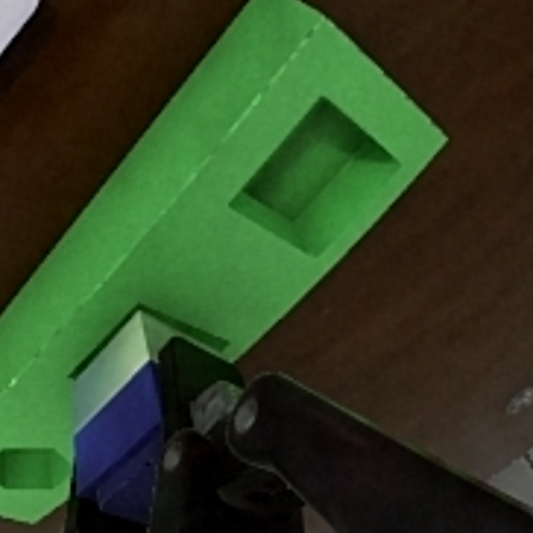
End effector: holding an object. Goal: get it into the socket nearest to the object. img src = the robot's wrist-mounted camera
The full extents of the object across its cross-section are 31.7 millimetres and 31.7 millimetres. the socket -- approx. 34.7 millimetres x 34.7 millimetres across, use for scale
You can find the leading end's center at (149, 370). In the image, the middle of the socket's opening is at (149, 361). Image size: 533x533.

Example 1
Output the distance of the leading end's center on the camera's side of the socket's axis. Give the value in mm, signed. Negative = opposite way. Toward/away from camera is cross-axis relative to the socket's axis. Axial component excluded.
2.2

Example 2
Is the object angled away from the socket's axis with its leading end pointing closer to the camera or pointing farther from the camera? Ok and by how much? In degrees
Farther, 8°

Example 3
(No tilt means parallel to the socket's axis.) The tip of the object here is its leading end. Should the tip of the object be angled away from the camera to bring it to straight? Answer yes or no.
no
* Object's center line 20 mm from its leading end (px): (160, 422)
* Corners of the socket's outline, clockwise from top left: (138, 302), (231, 342), (158, 408), (66, 377)
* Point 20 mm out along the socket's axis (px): (162, 415)
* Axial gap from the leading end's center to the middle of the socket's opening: 5.4 mm
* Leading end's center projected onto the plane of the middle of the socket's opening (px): (146, 356)
